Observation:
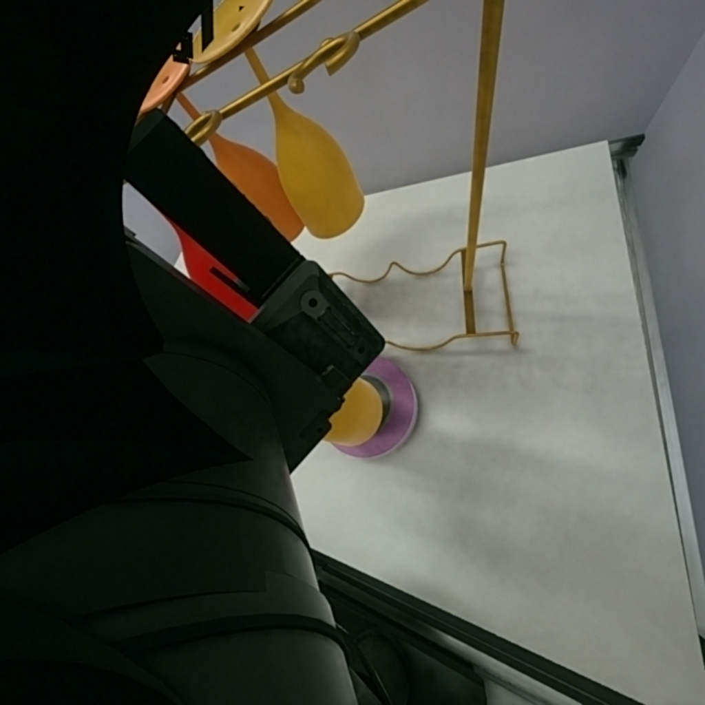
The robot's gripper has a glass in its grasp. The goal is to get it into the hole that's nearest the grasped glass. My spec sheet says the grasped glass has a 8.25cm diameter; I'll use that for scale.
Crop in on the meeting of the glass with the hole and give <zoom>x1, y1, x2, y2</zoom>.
<zoom>290, 360, 460, 530</zoom>
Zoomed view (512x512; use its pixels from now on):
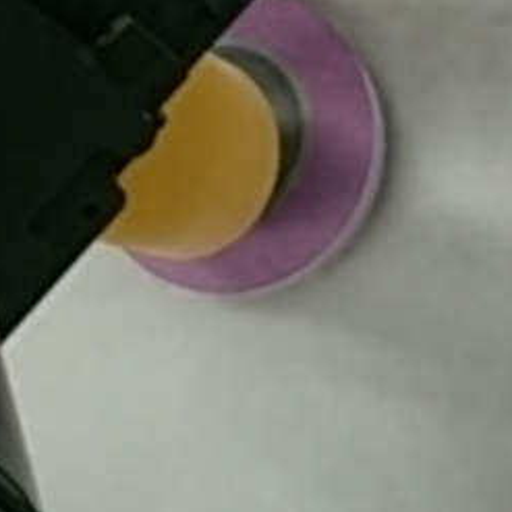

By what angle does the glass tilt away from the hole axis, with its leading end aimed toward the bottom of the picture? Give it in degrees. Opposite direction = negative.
0
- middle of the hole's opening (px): [218, 127]
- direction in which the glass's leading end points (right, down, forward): [0.38, 0.36, 0.85]

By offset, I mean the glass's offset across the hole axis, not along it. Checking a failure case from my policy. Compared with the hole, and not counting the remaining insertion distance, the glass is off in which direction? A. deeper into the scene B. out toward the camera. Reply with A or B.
B

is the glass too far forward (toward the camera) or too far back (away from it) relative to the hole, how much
too far forward, 11.5 mm

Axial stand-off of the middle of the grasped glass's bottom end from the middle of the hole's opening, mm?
Can't tell exactly from this far: about 23 to 60 mm. A closer look would help.
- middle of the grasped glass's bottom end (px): [182, 152]
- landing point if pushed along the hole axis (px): [224, 168]
